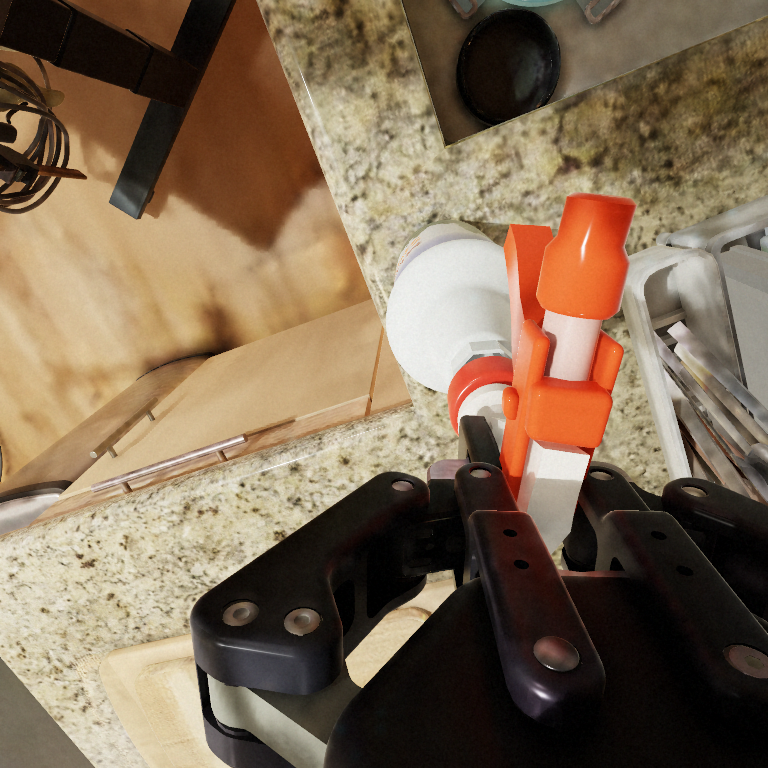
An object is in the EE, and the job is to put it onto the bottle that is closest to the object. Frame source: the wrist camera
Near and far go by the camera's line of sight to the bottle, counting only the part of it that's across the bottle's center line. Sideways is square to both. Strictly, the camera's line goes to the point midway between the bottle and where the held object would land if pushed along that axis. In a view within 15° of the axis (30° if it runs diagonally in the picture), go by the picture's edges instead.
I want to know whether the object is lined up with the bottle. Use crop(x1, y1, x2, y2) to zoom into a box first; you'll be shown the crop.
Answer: crop(350, 310, 580, 540)
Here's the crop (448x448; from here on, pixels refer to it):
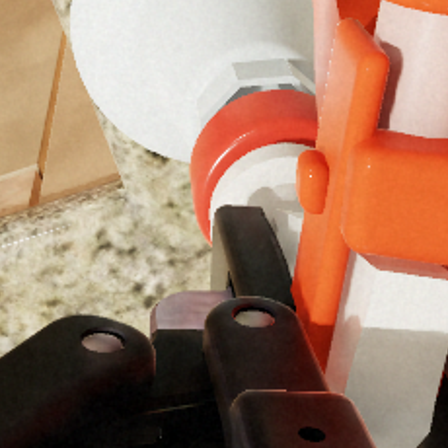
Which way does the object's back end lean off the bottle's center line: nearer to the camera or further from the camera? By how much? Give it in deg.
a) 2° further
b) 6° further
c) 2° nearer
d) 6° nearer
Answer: a
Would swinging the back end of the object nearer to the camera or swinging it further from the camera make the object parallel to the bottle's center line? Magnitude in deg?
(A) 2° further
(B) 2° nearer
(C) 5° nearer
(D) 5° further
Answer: B
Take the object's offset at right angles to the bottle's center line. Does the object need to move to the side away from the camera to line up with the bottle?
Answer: No
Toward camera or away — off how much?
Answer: 4.6 mm away from the camera.
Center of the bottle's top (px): [267, 139]
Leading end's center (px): [274, 168]
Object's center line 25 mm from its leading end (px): [293, 230]
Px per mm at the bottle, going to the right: 5.2
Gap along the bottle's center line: 3.8 mm
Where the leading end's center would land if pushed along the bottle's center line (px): [271, 160]
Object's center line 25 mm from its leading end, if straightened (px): [295, 225]
